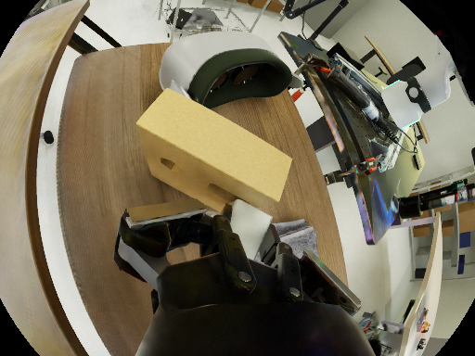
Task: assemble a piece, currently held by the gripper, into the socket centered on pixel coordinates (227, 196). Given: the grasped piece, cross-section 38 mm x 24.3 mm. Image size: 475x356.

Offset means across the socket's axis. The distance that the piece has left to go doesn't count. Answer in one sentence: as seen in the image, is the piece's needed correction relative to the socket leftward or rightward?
Its needed correction is leftward.

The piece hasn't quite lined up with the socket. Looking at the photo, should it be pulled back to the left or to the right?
It should be pulled back to the left.
